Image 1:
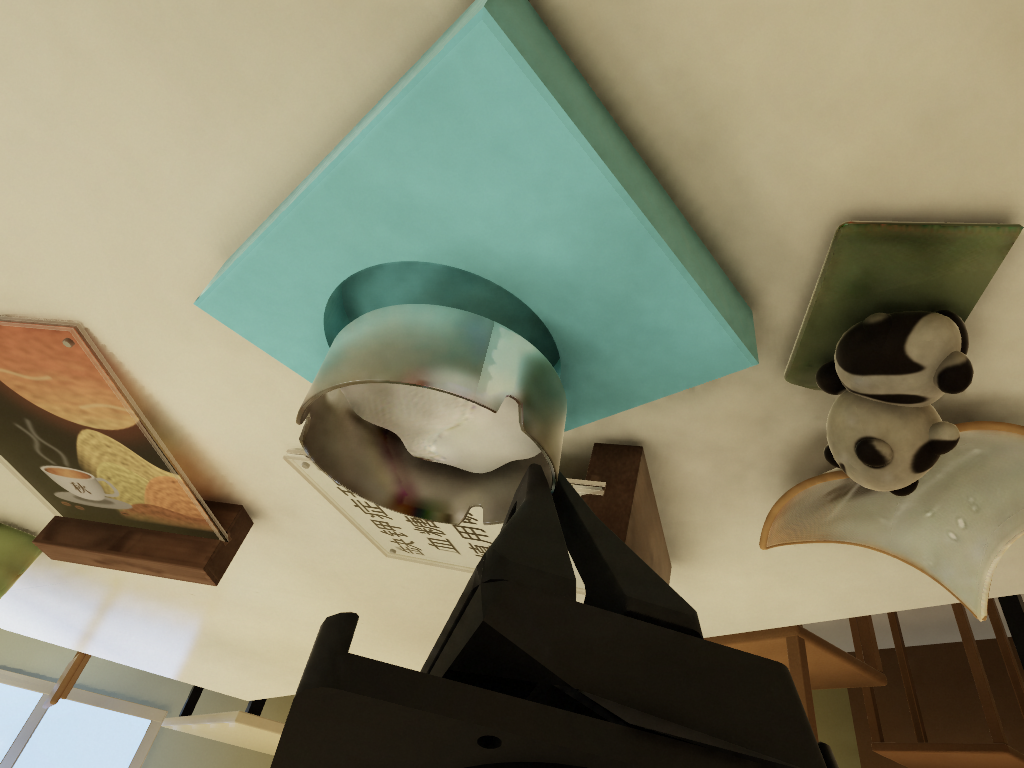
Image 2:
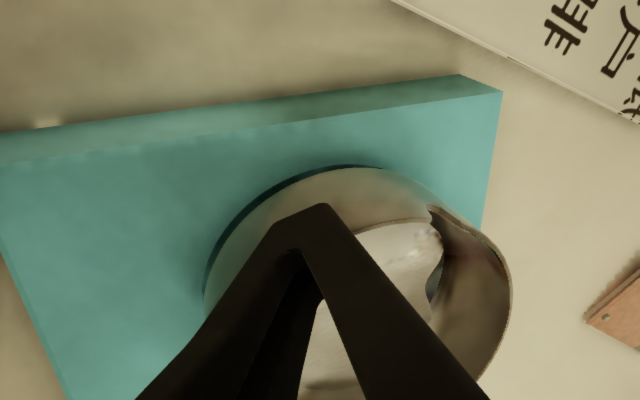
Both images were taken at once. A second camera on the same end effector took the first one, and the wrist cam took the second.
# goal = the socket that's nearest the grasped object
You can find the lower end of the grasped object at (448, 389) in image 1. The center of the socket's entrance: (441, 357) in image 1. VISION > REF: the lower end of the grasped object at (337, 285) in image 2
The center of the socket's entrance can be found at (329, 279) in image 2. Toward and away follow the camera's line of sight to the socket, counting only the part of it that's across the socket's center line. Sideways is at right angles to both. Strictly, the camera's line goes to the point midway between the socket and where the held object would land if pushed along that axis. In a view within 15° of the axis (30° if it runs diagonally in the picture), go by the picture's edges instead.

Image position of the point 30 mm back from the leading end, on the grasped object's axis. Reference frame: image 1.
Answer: (426, 464)
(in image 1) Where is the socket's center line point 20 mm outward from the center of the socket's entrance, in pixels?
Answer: (426, 402)
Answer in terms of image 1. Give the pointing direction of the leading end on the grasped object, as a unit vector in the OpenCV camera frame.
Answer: [0.17, -0.77, 0.62]
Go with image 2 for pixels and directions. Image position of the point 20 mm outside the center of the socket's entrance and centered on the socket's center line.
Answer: (352, 319)
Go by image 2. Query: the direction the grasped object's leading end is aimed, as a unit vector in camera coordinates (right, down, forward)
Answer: [-0.33, -0.45, 0.83]
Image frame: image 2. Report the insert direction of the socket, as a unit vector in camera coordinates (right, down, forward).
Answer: [-0.33, -0.45, 0.83]
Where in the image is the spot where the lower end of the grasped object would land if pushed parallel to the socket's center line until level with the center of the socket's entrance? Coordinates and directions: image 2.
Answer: (325, 266)
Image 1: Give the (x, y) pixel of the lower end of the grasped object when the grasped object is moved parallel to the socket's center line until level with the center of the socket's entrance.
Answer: (456, 366)
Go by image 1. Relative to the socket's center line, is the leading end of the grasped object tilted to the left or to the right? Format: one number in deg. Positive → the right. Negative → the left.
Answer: -0.4
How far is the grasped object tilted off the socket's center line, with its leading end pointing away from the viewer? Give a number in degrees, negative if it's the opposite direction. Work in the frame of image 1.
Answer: -0.2
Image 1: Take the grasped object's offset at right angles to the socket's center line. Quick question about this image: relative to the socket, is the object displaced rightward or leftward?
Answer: It's displaced rightward.
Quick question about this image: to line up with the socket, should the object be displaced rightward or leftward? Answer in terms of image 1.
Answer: It should be displaced leftward.
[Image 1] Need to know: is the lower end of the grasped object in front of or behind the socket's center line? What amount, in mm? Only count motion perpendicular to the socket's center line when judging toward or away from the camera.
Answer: behind, 2.0 mm
